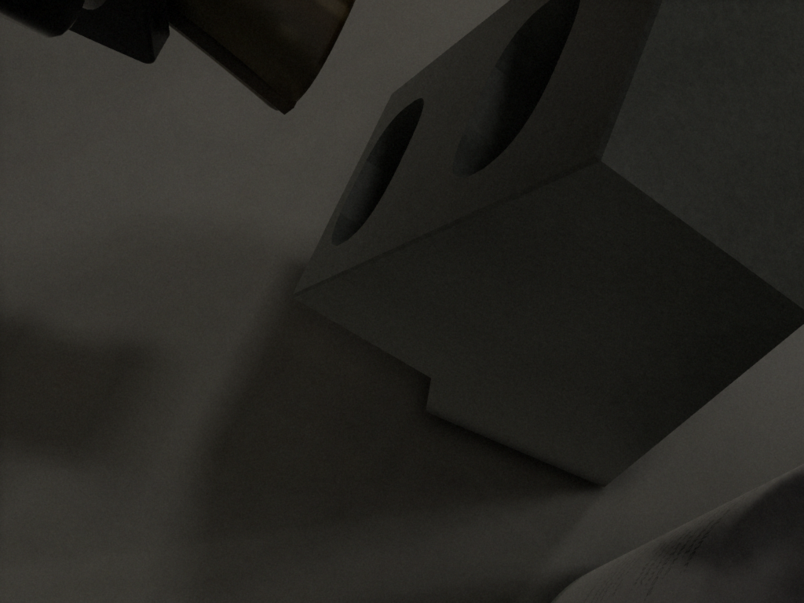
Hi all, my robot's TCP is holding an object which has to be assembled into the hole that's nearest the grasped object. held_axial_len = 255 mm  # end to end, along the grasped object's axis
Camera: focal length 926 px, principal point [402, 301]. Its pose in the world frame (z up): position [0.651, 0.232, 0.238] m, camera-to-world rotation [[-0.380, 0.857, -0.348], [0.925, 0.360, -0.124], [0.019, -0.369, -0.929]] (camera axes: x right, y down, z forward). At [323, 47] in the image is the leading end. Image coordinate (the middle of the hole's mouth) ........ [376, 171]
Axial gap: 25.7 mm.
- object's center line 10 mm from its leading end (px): [281, 17]
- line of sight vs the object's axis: 79°
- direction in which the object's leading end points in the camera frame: [0.79, 0.48, 0.39]
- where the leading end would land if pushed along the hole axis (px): [425, 118]

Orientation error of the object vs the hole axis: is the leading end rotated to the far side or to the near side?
far side

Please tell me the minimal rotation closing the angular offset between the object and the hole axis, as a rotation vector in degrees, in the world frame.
[4, -1, -1]

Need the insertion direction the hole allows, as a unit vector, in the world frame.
[0.00, 0.88, -0.47]

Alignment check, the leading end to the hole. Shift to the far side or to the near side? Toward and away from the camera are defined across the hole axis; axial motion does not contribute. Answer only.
far side

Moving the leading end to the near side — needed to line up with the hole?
no

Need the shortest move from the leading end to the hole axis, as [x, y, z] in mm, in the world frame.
[8.1, -7.8, -14.6]

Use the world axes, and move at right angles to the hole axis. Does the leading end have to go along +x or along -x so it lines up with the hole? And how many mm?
8.1 mm +x
